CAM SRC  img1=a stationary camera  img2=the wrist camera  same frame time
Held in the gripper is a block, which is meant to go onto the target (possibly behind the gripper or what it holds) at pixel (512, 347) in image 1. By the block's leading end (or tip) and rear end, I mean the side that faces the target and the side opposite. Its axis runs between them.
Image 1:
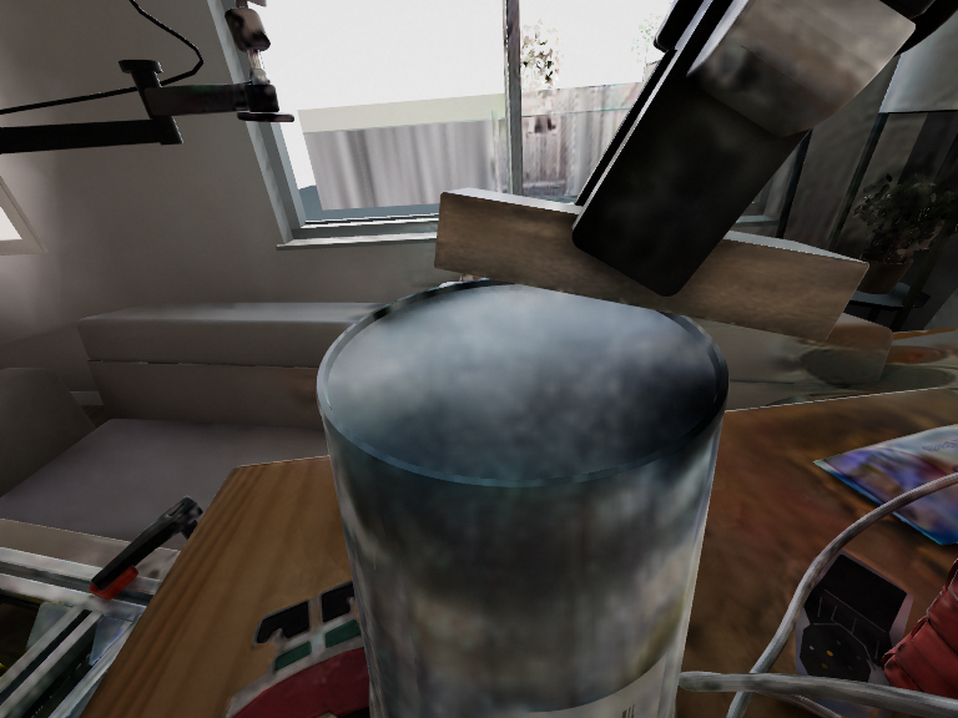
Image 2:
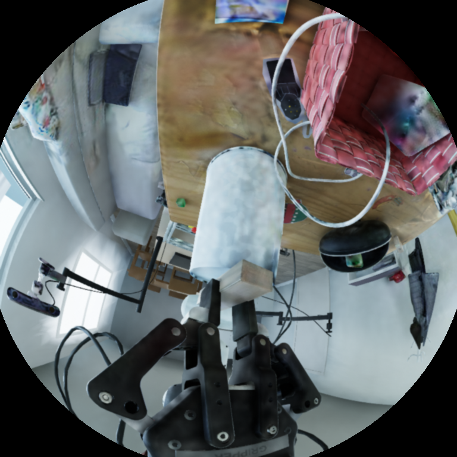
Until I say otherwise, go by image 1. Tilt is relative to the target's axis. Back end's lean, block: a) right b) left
a

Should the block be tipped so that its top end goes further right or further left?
left

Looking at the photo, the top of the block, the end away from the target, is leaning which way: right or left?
right

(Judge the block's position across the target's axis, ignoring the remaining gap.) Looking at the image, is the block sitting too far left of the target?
No

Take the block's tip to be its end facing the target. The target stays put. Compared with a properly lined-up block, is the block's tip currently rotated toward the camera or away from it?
The tip is rotated 6° toward the camera.

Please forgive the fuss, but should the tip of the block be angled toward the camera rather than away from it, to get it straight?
No

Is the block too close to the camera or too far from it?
Too far

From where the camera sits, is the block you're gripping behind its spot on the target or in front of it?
Behind

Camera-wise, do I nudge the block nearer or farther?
nearer
